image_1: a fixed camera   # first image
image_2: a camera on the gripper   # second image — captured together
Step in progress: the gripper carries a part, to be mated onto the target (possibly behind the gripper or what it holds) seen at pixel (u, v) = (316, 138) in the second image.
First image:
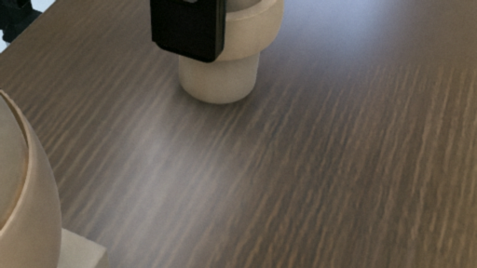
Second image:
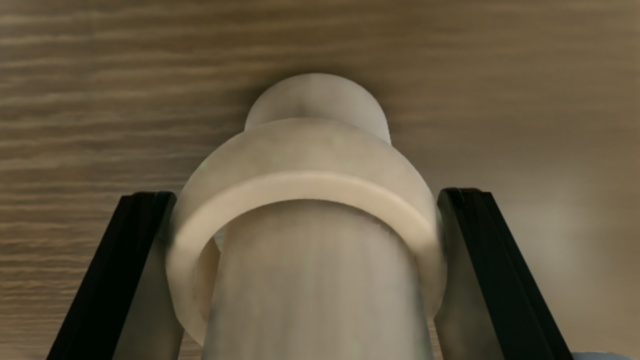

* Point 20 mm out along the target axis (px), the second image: (316, 201)
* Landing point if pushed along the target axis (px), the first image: (216, 78)
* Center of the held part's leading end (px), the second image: (306, 224)
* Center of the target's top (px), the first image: (217, 75)

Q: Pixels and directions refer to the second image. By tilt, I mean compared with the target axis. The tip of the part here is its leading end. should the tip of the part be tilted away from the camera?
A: no

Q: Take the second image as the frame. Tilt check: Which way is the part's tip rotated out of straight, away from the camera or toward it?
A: The tip is rotated 5.8° away from the camera.

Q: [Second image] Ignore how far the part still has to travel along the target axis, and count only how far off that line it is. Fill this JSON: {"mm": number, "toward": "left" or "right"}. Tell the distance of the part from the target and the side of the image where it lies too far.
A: {"mm": 1.7, "toward": "left"}
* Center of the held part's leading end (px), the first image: (220, 25)
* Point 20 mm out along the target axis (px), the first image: (220, 34)
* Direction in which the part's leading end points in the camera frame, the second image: [-0.02, -0.54, 0.84]
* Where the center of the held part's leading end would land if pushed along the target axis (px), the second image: (308, 139)

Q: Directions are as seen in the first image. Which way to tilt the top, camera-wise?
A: Toward the camera.

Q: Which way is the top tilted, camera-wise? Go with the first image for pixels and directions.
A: Away from the camera.
